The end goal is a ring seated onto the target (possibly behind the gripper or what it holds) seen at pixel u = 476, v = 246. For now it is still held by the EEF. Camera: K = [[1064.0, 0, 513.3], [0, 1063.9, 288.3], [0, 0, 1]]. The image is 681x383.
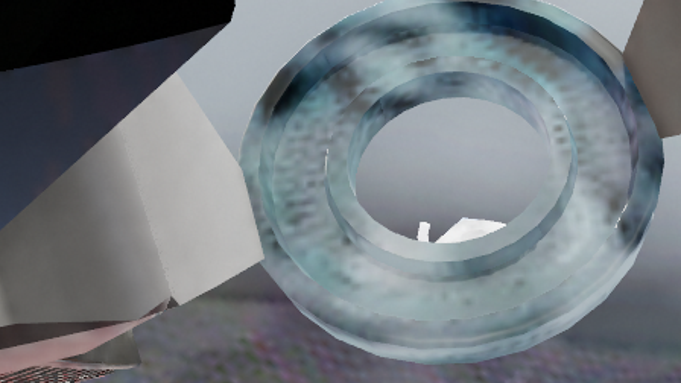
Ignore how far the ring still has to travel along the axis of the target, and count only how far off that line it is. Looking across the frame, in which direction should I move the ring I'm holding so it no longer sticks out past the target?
To the right.
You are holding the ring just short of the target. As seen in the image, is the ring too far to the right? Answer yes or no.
No
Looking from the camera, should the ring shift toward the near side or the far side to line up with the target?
Near side
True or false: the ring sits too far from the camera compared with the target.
True
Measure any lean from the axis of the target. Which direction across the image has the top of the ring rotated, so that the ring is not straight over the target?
Left
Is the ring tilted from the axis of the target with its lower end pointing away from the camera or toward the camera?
Away
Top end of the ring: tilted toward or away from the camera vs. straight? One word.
toward
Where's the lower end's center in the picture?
[453, 177]
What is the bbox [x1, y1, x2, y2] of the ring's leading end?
[254, 19, 657, 365]
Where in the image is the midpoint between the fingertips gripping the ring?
[444, 170]
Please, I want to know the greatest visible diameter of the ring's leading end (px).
406 px
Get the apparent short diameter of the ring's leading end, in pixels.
340 px
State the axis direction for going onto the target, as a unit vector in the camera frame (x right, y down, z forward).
[-0.04, 0.60, 0.80]
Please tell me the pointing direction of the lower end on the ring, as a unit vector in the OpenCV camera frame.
[0.06, 0.45, 0.89]
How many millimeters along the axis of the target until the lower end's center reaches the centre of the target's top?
7 mm
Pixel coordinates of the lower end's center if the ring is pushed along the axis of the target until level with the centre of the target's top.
[453, 218]
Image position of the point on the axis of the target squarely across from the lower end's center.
[477, 206]
